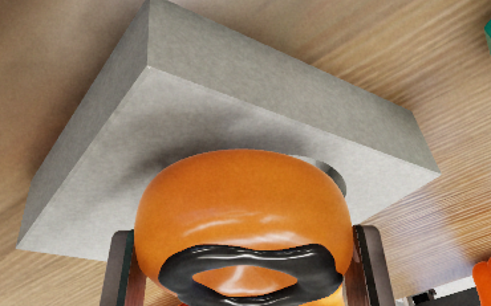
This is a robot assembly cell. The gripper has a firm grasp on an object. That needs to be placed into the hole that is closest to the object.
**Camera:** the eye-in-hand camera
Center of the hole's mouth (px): (260, 203)
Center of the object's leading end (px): (243, 195)
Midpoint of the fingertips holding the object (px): (244, 230)
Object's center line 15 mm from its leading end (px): (244, 244)
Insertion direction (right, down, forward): [-0.10, -0.73, 0.67]
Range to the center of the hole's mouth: 16.5 cm
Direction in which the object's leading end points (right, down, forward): [-0.01, -0.75, 0.66]
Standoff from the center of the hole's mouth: 9.4 mm
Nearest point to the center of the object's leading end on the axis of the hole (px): (264, 228)
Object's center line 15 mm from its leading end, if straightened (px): (249, 243)
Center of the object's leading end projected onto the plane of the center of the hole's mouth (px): (239, 168)
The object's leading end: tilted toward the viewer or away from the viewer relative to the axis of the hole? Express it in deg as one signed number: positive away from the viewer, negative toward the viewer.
-1
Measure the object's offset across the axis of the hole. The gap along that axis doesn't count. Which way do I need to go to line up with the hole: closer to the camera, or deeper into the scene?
Deeper into the scene.
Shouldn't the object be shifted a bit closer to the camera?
No
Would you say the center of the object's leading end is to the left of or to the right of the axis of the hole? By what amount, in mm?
5.4 mm left
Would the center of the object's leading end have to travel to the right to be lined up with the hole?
Yes
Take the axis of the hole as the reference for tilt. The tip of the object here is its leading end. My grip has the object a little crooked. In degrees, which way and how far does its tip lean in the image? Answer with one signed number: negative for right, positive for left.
-6°
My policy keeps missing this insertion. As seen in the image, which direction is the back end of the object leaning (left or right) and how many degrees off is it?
Left, 6 degrees
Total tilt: 6°
